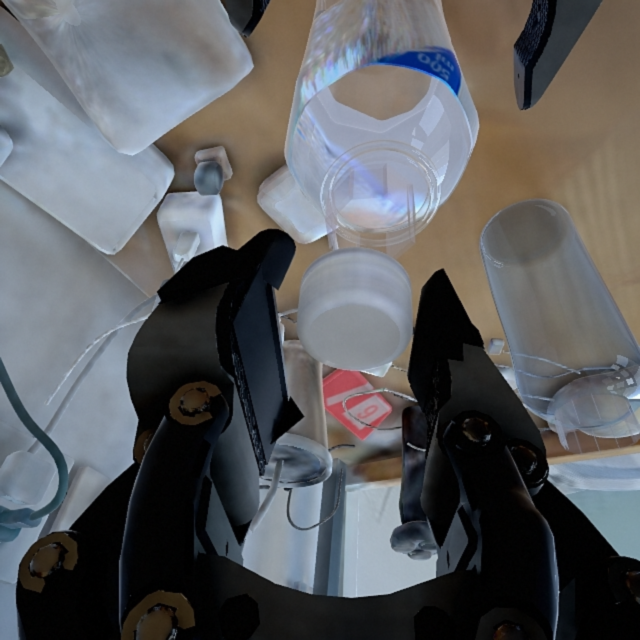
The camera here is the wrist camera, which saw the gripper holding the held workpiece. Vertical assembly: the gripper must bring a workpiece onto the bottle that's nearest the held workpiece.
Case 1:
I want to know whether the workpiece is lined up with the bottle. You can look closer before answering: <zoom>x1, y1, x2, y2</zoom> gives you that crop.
<zoom>260, 130, 530, 400</zoom>
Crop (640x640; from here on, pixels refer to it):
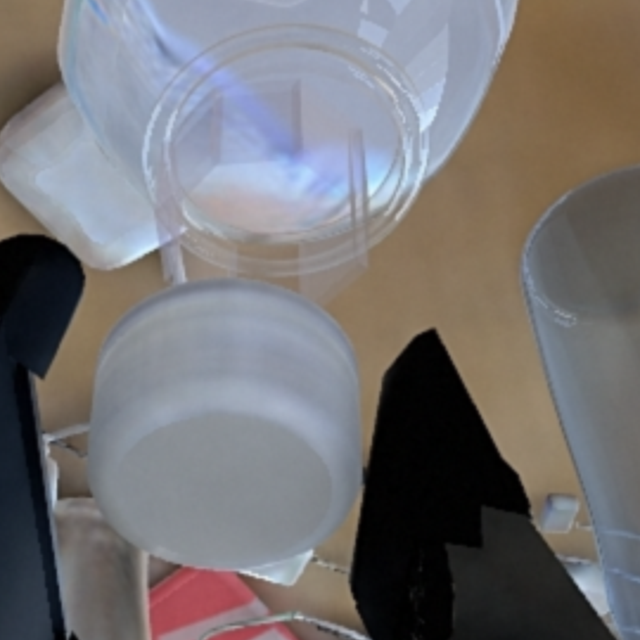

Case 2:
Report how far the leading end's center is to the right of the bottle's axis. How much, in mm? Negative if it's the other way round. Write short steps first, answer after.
Leading end at (226, 379), bottle at (262, 241)
Gap along the axis ≈ 6.7 mm
Pushed straight on, it lands at (227, 340)
Its miss has a component of 32.5 px to the left
Scale that way ≈ 8.8 px/mm
Offset = 32.5 / 8.8 = 3.7 mm
Final answer: -3.7

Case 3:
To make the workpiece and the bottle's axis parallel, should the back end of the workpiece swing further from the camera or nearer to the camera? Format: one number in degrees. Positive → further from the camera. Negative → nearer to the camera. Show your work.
Leading end at (226, 379)
10 mm back along its center line: (224, 441)
If it were straight, that would be at (223, 442)
The difference has a component of 0.7 px nearer to the camera
At about 6.35 px/mm, that's 0.7 / 6.35 = 0.1 mm
Its back end leans asin(0.1 / 10) = 1° that way, so its leading end points further from the camera
Final answer: +1

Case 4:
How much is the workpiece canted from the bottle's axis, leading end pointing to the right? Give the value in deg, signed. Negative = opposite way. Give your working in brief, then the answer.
Leading end at (226, 379)
10 mm back along its center line: (224, 441)
If it were straight, that would be at (223, 442)
The difference has a component of 0.3 px to the right
At about 9.22 px/mm, that's 0.3 / 9.22 = 0.0 mm
Its back end leans asin(0.0 / 10) = 0° that way
Final answer: 0

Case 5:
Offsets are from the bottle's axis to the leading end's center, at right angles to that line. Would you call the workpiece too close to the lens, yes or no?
No

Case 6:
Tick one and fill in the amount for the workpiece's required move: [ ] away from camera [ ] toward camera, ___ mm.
Toward camera, 14.4 mm
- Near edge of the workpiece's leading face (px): (226, 274)
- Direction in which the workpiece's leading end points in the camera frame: [0.07, -0.72, 0.69]
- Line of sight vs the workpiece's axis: 43 deg
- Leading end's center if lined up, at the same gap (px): (262, 280)
